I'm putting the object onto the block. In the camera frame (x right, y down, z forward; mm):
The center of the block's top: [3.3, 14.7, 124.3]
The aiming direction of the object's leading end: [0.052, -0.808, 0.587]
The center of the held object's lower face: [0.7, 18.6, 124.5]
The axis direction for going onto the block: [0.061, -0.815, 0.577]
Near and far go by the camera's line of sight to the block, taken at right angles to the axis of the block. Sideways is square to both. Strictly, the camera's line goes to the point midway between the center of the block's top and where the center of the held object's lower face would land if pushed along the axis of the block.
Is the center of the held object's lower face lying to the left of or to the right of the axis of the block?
Left

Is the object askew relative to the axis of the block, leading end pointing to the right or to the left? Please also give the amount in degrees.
Left, 1°

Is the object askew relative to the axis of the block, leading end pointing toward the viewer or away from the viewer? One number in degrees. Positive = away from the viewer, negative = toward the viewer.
1

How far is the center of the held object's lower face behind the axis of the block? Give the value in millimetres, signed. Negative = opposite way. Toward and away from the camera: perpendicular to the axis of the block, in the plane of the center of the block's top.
2
